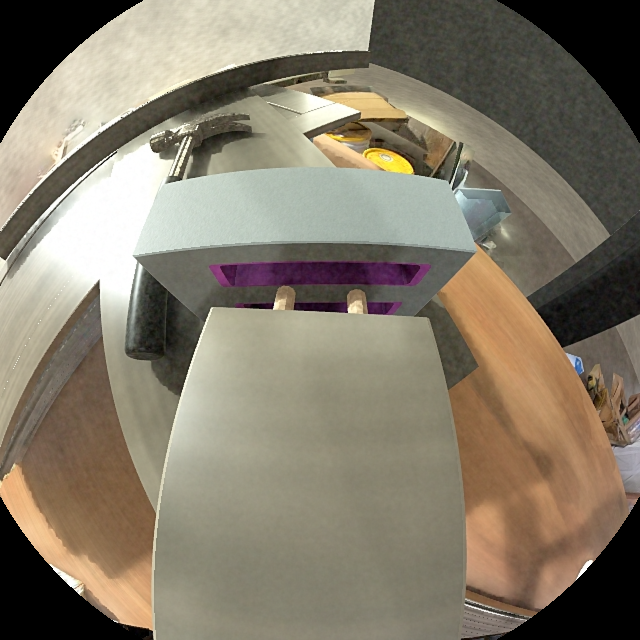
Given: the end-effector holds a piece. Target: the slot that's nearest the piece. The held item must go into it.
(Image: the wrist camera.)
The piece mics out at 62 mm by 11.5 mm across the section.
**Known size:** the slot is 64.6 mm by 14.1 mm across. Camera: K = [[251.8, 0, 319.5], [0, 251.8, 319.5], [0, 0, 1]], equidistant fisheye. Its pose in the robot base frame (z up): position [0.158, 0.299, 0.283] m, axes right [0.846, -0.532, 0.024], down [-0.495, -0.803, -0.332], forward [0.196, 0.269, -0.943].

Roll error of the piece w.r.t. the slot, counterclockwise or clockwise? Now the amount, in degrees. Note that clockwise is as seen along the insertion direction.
0°
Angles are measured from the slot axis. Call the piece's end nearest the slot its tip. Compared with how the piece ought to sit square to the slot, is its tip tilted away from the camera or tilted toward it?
Away from the camera
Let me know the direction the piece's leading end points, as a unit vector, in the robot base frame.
[0.53, 0.77, -0.35]
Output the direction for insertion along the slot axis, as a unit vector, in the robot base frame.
[0.51, 0.86, 0.00]
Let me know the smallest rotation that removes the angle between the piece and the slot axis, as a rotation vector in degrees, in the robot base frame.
[17, -10, 3]
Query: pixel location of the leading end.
[321, 292]
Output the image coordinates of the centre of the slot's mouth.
[321, 273]
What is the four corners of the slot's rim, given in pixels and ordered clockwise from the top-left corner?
[218, 265], [422, 265], [408, 284], [231, 286]
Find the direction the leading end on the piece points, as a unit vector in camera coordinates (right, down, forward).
[0.03, -0.77, 0.64]
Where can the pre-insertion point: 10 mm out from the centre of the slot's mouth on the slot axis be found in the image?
[322, 302]
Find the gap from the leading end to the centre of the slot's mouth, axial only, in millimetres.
6.8
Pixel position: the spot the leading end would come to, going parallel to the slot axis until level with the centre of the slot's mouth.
[320, 273]
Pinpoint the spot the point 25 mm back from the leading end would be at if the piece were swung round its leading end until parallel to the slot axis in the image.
[323, 373]
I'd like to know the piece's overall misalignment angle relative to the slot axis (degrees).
21
